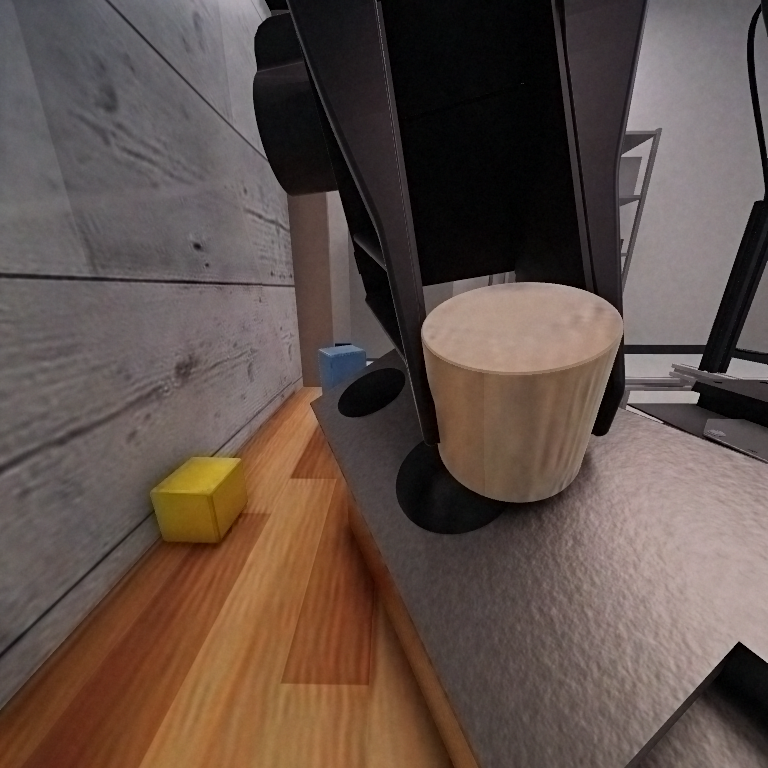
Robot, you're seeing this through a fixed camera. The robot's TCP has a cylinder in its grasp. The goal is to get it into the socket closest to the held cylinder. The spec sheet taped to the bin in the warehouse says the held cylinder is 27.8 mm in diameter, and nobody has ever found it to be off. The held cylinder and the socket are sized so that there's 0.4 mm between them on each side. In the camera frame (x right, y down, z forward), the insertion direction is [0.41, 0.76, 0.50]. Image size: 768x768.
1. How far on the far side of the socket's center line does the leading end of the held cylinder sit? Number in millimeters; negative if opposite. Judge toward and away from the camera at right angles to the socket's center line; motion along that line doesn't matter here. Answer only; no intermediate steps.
-0.6
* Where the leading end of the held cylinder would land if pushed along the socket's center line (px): (508,458)
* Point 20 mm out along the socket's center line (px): (423,411)
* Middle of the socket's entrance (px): (452,473)

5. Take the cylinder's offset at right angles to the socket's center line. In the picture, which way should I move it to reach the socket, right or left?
left
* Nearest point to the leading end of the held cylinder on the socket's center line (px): (445,459)

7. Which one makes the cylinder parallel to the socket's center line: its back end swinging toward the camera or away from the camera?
Away

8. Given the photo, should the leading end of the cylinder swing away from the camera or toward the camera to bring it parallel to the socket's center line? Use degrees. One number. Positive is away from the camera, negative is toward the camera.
-5
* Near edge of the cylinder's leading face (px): (533,503)

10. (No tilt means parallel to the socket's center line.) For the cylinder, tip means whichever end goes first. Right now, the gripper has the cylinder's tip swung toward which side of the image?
Left

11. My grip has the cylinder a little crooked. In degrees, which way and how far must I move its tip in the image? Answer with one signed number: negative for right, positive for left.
-12°
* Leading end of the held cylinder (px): (504,442)
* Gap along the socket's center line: 5.1 mm
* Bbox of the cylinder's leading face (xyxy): [438, 398, 580, 503]
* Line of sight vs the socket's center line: 40°
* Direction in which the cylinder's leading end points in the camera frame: [0.21, 0.77, 0.60]
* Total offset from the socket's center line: 12.9 mm
